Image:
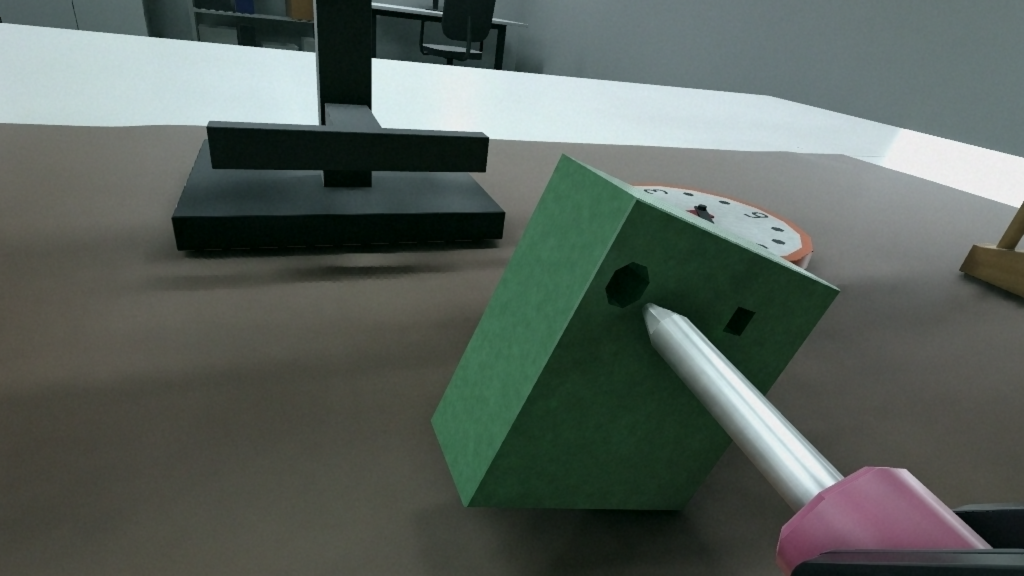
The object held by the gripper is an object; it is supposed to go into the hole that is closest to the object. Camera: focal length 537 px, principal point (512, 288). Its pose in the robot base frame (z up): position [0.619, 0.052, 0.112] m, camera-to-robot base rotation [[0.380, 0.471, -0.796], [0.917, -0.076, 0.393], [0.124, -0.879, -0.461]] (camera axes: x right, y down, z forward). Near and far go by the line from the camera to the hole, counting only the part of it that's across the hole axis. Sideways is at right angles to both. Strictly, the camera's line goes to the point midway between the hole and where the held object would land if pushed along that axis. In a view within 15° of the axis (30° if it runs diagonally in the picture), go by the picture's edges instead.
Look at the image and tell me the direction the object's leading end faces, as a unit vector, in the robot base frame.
[-0.99, 0.00, 0.12]

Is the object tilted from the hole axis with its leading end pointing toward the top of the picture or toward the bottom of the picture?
Up

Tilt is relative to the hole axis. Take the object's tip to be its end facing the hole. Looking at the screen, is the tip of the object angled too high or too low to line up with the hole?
Too high

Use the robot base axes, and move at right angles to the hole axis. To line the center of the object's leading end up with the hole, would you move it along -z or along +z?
+z

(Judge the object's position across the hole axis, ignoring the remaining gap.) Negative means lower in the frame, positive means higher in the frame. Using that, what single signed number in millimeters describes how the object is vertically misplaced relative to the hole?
-1 mm

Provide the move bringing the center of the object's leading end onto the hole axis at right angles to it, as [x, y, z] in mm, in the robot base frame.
[0.0, -4.6, 4.3]

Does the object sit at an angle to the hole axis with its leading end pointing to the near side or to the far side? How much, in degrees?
4.2 degrees to the near side

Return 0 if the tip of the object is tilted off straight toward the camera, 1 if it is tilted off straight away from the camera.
0

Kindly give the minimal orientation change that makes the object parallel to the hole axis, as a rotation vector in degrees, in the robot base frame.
[0, -7, 0]

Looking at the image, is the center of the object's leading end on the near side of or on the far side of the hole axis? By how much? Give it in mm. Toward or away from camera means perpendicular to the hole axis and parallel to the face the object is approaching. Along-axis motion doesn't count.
6 mm to the far side

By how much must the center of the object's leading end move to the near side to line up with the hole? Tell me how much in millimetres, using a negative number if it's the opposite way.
6

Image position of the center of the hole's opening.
(627, 285)

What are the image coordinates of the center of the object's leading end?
(646, 307)

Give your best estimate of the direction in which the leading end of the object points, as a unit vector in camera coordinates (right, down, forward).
[-0.37, -0.57, 0.73]

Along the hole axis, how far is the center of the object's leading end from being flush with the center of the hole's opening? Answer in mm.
1 mm

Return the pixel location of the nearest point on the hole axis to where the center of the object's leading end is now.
(631, 288)

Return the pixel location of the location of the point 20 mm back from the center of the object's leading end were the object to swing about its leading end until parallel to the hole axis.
(722, 372)

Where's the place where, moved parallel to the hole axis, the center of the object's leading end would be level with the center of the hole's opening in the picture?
(643, 304)
